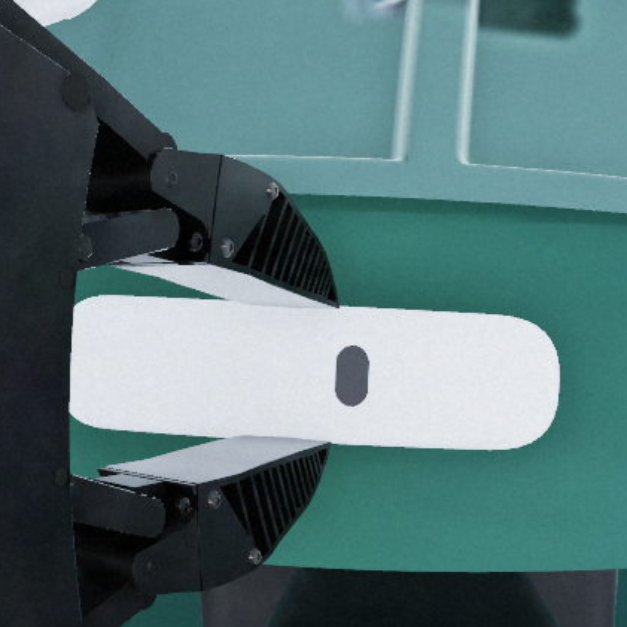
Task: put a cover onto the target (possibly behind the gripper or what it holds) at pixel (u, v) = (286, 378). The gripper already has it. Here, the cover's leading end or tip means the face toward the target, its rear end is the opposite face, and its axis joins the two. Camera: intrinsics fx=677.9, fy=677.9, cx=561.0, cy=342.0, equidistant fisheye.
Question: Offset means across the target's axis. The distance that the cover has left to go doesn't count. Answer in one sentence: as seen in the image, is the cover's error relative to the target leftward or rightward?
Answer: Its error is rightward.
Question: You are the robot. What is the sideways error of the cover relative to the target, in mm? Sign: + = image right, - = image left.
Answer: +2.2 mm
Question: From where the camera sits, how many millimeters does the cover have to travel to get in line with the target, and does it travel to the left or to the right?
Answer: 2.2 mm, to the left
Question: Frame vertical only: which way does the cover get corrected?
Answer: Toward the bottom
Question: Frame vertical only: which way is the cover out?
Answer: Toward the top
